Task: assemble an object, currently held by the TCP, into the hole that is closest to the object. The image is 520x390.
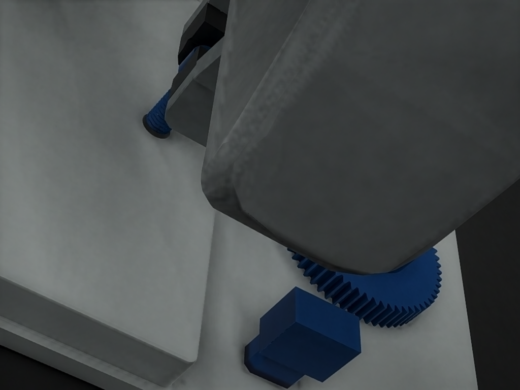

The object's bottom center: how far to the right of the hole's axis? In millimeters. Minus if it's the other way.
0
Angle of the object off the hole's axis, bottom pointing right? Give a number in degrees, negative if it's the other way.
-2.7
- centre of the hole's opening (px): (156, 126)
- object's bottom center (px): (157, 123)
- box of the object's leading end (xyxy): [145, 112, 169, 135]
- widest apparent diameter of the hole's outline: 31 px
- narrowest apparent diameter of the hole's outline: 18 px
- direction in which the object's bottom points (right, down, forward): [-0.59, 0.54, 0.60]
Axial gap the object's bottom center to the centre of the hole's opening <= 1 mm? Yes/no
yes
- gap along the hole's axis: 1 mm
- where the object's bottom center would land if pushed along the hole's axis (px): (156, 125)
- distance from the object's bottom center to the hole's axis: 0 mm
